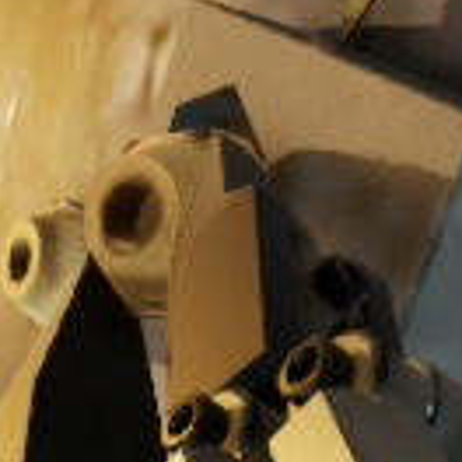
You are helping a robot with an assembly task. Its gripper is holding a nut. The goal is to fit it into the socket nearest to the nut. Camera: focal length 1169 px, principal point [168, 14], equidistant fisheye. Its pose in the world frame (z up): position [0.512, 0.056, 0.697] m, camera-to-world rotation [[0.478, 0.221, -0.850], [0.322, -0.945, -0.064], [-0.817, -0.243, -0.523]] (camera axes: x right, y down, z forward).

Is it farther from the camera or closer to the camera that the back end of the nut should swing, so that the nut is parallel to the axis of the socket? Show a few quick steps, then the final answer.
If it were straight, the nut would be seen about 54° from end-on
It's seen about 36° from end-on
Its back end leans 54 - 36 = 18° closer to the camera, so its leading end points farther from the camera
Answer: farther
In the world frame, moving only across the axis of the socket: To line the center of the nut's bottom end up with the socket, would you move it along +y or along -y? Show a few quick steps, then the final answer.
Move down in the image ≈ -7.7 mm, along [0.25, -0.97, 0.00]
Move farther from the camera ≈ 11.1 mm, along [-0.97, -0.25, 0.00]
y: -7.7 × -0.97 + 11.1 × -0.25 = 4.7 mm
Answer: +y
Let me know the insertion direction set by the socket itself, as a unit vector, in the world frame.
[0.00, 0.00, -1.00]
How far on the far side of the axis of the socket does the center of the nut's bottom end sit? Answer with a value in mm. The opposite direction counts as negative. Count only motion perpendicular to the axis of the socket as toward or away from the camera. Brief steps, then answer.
Leading end at [212, 231], socket at [201, 175]
Gap along the axis ≈ 4.2 mm
Pushed straight in, it lands at [236, 235]
Its miss has a component of 44.9 px closer to the camera
Scale that way ≈ 4.06 px/mm
Offset = 44.9 / 4.06 = 11.1 mm
Answer: -11.1
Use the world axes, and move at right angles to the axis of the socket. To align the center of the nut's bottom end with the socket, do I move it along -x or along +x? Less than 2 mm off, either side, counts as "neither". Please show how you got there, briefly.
Move down in the image ≈ -7.7 mm, along [0.25, -0.97, 0.00]
Move farther from the camera ≈ 11.1 mm, along [-0.97, -0.25, 0.00]
x: -7.7 × 0.25 + 11.1 × -0.97 = -12.7 mm
Answer: -x
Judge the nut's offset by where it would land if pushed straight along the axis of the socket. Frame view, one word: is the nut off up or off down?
down
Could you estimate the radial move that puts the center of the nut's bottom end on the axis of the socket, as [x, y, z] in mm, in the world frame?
[-12.7, 4.7, 0.0]
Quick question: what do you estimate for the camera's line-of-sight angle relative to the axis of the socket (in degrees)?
55
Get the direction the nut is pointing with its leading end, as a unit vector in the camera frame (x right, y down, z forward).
[0.60, 0.26, 0.76]
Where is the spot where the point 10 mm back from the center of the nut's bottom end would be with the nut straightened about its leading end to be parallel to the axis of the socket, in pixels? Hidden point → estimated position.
[152, 221]
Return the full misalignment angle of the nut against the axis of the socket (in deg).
18
